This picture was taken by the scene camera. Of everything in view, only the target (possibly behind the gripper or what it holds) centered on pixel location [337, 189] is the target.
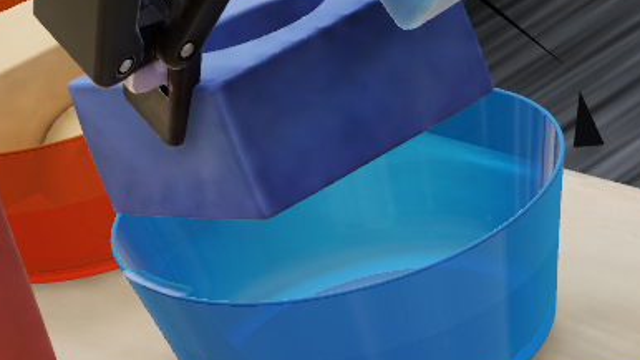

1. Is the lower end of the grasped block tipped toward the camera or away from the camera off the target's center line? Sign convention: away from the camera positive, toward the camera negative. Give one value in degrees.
-11

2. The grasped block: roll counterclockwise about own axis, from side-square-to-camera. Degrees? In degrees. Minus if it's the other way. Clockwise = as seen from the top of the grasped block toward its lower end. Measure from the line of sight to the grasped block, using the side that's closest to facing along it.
28

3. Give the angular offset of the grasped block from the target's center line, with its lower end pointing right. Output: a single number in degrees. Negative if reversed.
7

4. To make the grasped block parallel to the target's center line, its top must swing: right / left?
right

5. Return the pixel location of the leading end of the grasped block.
(304, 155)

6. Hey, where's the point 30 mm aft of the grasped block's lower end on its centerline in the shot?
(262, 48)

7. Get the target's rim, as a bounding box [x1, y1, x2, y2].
[120, 84, 558, 304]

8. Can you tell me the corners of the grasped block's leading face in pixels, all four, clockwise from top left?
(111, 215), (342, 89), (502, 93), (262, 227)

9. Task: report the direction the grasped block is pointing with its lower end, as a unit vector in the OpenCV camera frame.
[0.35, 0.90, 0.26]

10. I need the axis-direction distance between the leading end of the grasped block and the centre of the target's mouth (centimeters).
1.16 cm

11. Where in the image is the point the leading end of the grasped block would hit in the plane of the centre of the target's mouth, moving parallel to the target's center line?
(314, 195)
